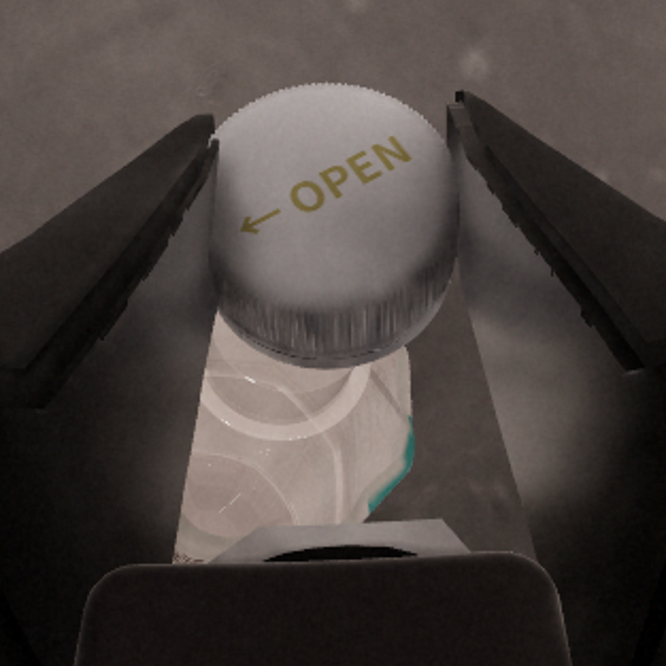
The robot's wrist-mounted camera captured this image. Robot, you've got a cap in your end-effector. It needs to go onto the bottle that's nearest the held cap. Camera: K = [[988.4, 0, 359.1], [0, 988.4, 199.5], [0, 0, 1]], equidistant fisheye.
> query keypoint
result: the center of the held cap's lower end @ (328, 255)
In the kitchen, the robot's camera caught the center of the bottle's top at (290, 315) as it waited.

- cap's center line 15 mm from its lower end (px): (322, 186)
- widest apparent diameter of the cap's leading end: 249 px
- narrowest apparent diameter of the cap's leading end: 216 px
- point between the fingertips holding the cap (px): (323, 154)
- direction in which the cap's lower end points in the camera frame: [0.02, 0.54, 0.84]
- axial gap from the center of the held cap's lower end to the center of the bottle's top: 31.4 mm
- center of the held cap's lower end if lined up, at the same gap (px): (326, 214)
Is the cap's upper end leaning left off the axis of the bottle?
yes
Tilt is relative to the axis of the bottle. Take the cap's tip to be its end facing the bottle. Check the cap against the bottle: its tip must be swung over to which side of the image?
Left
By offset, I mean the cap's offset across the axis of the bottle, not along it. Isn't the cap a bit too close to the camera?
Yes
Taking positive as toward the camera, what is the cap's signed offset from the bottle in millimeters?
+5.2 mm
